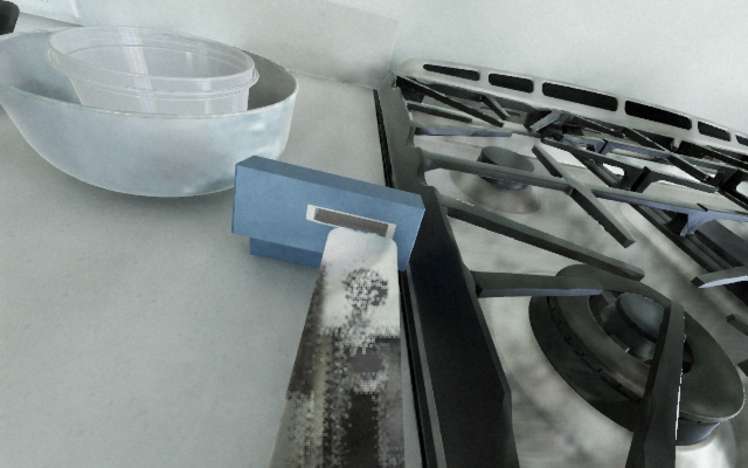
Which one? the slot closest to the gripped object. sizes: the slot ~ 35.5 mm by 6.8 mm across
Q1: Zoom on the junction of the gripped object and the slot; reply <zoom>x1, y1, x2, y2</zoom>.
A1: <zoom>230, 118, 580, 468</zoom>
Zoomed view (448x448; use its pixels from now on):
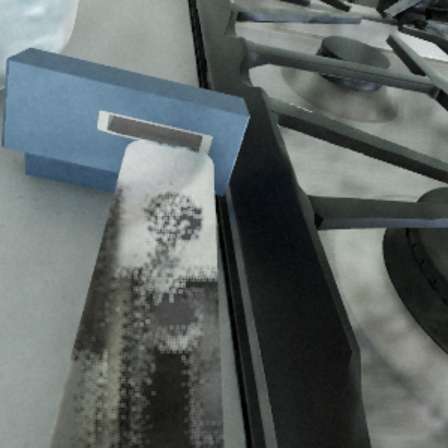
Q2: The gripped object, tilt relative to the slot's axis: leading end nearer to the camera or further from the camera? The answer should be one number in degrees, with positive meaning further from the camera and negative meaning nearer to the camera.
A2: -15
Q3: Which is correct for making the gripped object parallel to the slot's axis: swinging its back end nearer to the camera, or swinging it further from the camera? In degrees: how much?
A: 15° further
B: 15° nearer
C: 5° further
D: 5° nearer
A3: B
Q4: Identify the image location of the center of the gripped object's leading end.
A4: (171, 146)
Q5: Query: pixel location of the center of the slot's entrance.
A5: (154, 133)
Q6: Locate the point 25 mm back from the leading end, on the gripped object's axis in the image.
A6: (165, 196)
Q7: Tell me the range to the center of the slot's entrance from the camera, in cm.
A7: 15.4 cm
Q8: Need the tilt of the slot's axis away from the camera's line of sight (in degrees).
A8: 22
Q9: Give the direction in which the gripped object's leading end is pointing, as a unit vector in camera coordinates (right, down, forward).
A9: [0.04, -0.62, 0.78]
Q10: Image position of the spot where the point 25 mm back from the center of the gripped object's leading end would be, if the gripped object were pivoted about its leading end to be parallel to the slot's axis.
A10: (166, 179)
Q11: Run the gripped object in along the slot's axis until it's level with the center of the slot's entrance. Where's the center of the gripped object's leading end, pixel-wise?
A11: (172, 135)
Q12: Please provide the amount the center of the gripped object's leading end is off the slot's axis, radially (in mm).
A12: 7
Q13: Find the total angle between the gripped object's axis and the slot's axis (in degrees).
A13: 15
